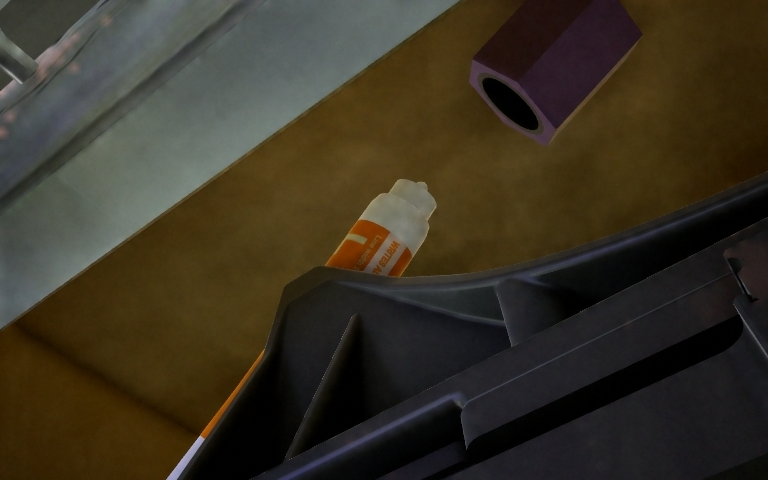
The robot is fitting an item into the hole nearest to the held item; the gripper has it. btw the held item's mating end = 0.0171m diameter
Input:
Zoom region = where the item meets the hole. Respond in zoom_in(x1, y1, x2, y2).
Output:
zoom_in(280, 20, 660, 400)
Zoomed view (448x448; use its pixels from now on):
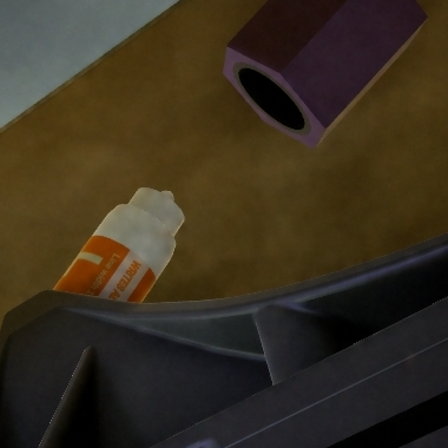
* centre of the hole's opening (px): [271, 99]
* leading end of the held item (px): [170, 192]
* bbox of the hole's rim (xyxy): [238, 67, 304, 129]
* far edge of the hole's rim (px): [261, 109]
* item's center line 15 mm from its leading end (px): [134, 243]
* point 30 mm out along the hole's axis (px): [187, 189]
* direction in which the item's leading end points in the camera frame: [0.54, -0.77, 0.33]
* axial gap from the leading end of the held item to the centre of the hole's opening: 0.0351 m
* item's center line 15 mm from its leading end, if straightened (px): [125, 241]
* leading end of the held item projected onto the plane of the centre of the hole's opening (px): [273, 80]

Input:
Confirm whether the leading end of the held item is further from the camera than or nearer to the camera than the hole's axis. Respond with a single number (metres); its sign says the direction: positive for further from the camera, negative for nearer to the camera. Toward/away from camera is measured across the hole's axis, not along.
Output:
-0.0109

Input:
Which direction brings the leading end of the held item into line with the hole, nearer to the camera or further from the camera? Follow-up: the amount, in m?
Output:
0.0109 m further

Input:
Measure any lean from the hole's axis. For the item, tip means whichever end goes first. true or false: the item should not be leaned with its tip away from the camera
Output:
true

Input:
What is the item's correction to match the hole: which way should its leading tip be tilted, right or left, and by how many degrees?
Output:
Right, 7 degrees

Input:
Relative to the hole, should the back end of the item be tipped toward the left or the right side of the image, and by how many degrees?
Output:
Toward the left side, 7 degrees
